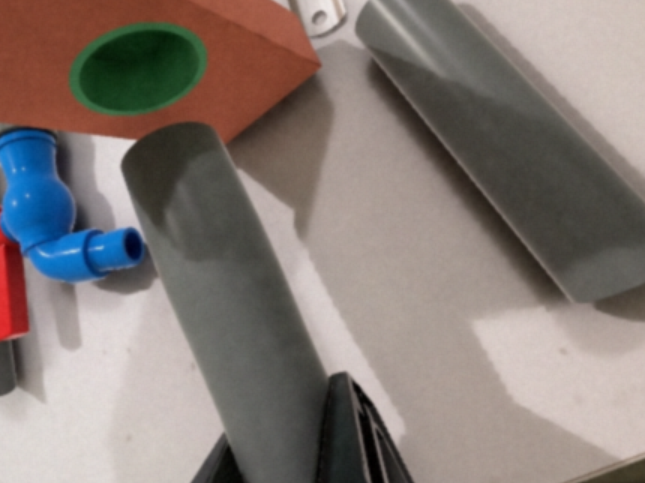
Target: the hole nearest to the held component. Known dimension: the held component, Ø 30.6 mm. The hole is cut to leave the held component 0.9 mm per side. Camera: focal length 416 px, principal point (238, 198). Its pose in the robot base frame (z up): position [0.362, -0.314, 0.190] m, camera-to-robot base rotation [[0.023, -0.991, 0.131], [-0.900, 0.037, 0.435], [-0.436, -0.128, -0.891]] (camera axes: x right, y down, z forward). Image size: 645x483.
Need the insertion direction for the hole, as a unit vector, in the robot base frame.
[0.91, 0.41, 0.00]
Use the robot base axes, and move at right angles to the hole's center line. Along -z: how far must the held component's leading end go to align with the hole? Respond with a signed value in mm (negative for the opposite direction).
-13.9
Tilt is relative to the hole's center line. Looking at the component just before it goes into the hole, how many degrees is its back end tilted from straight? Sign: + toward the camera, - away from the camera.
+3°
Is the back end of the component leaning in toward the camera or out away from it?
toward
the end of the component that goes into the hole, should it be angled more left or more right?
right
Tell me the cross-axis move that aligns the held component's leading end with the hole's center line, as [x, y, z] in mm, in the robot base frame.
[2.8, -6.3, 13.9]
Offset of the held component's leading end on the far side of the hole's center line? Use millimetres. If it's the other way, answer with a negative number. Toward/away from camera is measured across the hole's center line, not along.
15.5
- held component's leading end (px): (170, 153)
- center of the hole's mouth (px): (141, 75)
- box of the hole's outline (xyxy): [79, 30, 198, 111]
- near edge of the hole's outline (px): (127, 33)
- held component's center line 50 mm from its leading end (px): (239, 315)
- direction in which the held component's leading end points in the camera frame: [-0.40, -0.85, 0.34]
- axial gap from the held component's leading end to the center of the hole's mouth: 17.3 mm
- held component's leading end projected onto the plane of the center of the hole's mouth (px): (154, 105)
